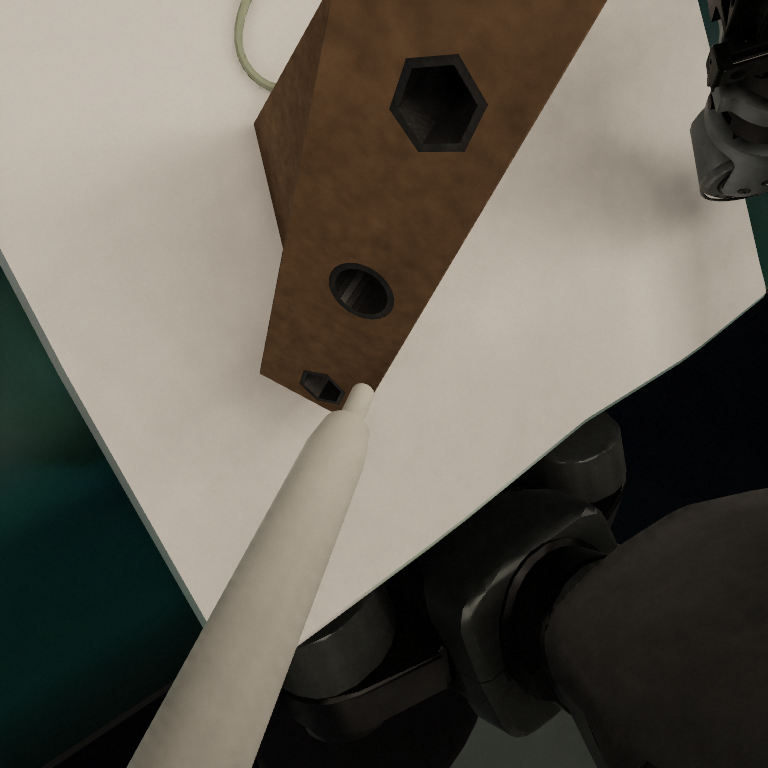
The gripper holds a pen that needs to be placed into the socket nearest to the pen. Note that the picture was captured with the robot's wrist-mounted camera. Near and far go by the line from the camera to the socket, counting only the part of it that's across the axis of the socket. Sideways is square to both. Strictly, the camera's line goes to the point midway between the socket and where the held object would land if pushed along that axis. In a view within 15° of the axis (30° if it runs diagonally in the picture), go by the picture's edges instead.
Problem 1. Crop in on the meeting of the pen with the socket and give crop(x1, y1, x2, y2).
crop(230, 190, 580, 540)
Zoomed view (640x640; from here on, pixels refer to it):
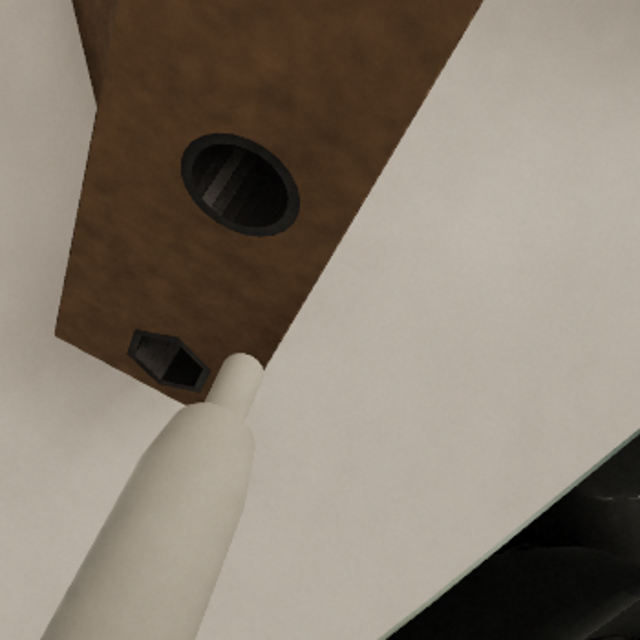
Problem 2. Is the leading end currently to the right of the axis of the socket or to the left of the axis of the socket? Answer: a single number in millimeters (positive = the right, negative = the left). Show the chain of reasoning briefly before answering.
Leading end at [243, 371], socket at [239, 187]
Gap along the axis ≈ 25.0 mm
Pushed straight in, it lands at [314, 237]
Its miss has a component of 89.5 px to the right
Scale that way ≈ 7.29 px/mm
Offset = 89.5 / 7.29 = 12.3 mm
Answer: +12.3
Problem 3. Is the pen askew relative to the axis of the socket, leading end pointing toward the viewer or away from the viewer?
Away
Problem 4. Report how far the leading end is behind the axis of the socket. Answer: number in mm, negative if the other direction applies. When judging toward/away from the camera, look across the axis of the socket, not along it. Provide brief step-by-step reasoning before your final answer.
Leading end at [243, 371], socket at [239, 187]
Gap along the axis ≈ 25.0 mm
Pushed straight in, it lands at [314, 237]
Its miss has a component of 4.9 px away from the viewer
Scale that way ≈ 4.95 px/mm
Offset = 4.9 / 4.95 = 1.0 mm
Answer: +1.0
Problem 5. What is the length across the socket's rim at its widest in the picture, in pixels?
106
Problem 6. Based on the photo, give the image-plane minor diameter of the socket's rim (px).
72
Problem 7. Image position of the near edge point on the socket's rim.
[256, 153]
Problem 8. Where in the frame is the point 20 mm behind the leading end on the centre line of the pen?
[195, 473]
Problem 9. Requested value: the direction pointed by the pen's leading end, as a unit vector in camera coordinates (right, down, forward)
[0.22, -0.53, 0.82]
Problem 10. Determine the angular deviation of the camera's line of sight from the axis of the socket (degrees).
47
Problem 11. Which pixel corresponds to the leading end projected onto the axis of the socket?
[157, 317]
